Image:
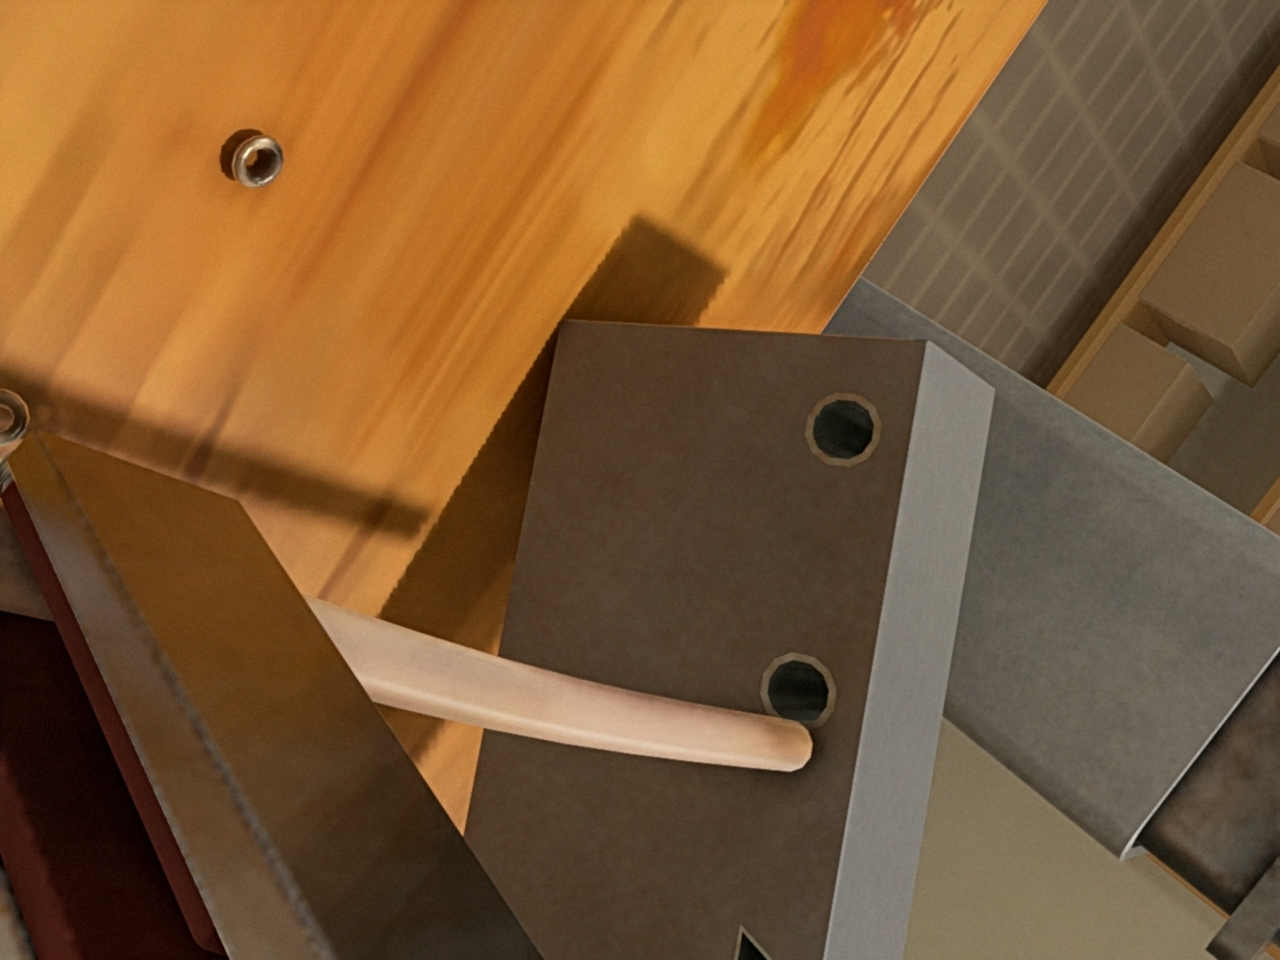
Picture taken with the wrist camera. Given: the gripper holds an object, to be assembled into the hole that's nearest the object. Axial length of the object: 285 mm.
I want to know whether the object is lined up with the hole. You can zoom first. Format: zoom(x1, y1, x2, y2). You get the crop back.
zoom(630, 610, 910, 890)
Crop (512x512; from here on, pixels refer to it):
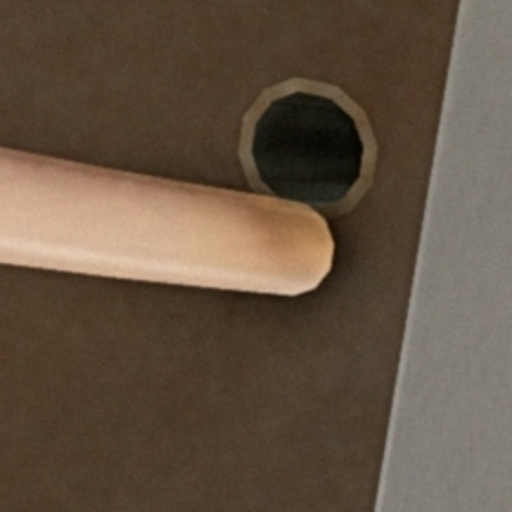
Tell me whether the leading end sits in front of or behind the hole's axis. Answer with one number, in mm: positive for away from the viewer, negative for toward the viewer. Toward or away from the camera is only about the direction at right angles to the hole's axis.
-0.3
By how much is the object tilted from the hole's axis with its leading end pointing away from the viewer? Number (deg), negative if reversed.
1
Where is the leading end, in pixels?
[290, 247]
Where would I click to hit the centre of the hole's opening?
[306, 149]
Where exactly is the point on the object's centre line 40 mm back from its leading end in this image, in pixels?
[88, 221]
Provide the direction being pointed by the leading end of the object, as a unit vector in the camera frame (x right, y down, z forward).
[0.50, 0.22, 0.84]
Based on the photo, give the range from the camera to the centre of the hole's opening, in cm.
24.3 cm
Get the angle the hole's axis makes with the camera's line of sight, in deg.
25°
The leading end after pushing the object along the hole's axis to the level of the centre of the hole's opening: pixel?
[308, 247]
